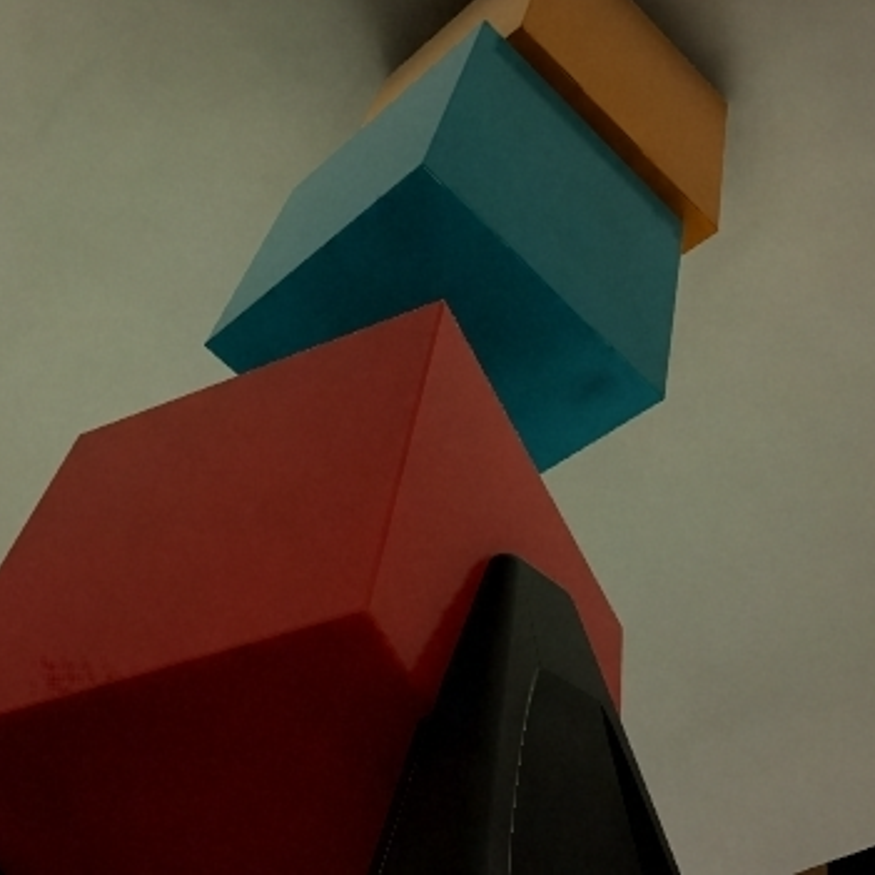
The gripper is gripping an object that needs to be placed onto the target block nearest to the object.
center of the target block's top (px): x=425, y=372
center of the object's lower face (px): x=351, y=530
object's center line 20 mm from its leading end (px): x=309, y=679
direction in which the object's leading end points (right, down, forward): [0.17, -0.51, 0.84]
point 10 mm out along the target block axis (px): x=407, y=424
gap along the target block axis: 34.4 mm
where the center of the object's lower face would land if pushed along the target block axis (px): x=424, y=330
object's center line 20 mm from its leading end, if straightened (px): x=294, y=689

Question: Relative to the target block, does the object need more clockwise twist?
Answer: No.

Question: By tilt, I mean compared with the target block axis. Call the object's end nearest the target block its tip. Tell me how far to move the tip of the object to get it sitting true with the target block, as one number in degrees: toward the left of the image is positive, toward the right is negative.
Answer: -3°

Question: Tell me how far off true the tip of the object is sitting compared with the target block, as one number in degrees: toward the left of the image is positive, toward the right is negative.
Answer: 3°

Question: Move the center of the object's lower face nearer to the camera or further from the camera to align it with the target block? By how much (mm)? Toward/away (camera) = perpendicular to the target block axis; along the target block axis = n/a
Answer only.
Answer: 5.8 mm further

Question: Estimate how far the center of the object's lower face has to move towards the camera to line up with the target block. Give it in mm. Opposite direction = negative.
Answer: -5.8

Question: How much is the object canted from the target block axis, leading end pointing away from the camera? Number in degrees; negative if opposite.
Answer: 5

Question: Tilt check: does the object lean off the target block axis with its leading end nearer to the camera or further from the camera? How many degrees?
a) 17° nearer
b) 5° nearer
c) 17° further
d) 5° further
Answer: d

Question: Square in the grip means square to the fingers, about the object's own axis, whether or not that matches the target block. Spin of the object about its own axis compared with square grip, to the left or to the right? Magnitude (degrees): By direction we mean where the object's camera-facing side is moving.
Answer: 2° right
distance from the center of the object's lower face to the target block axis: 6.1 mm
